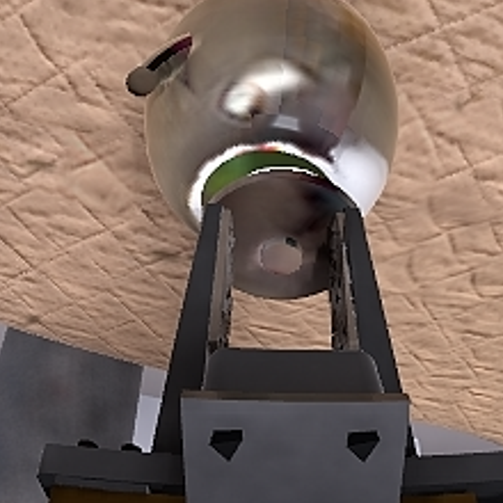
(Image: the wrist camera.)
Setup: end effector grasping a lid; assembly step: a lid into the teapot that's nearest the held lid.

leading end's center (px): [282, 217]
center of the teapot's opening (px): [268, 203]
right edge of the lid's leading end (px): [344, 218]
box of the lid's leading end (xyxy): [220, 166, 344, 262]
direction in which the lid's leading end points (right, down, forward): [-0.06, -0.57, 0.82]
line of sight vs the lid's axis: 40 degrees
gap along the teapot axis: 5.7 mm
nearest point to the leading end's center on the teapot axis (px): [268, 217]
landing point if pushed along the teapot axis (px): [282, 203]
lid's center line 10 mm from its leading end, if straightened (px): [281, 242]
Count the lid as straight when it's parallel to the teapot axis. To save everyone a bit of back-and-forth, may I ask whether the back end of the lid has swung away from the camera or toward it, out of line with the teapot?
Toward
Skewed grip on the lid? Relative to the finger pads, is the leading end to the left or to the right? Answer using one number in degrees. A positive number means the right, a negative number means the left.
0
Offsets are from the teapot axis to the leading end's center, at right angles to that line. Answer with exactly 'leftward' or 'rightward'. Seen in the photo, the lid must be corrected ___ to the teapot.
leftward
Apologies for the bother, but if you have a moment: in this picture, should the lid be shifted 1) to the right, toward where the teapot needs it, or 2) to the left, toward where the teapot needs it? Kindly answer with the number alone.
2
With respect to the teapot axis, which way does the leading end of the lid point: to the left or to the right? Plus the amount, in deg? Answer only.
0 degrees
